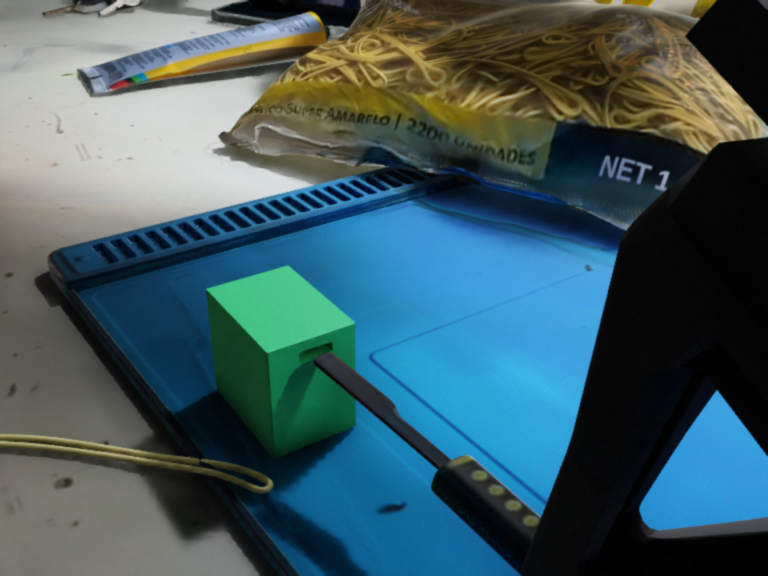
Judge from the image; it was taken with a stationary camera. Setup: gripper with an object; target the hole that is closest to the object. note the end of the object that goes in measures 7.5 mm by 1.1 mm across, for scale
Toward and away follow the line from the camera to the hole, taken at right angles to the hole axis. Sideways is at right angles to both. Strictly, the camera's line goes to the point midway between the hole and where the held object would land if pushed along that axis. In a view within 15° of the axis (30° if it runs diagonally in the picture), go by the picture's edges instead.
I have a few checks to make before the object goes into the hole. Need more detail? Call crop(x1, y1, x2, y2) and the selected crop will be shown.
crop(280, 310, 400, 430)
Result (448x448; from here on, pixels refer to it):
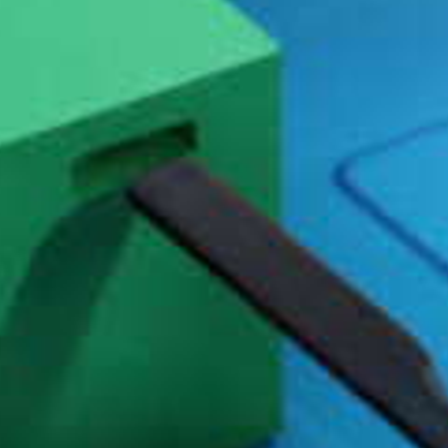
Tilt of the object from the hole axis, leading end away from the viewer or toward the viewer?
toward
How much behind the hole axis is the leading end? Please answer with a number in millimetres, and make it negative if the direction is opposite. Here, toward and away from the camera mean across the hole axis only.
-0.4
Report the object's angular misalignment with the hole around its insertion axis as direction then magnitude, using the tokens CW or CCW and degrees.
CW 10.7
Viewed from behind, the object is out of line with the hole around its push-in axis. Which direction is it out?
Clockwise
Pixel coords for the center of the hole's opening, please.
(133, 155)
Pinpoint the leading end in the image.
(150, 168)
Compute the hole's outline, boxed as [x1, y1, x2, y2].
[70, 121, 196, 192]
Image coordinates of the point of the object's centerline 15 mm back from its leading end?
(299, 302)
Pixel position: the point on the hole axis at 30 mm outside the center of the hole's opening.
(395, 405)
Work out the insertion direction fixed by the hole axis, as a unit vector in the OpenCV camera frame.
[-0.55, -0.42, 0.72]
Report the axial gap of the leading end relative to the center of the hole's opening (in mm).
2.3
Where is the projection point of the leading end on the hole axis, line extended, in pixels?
(152, 172)
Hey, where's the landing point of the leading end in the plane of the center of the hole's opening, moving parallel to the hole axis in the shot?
(132, 151)
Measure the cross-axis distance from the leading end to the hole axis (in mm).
0.4
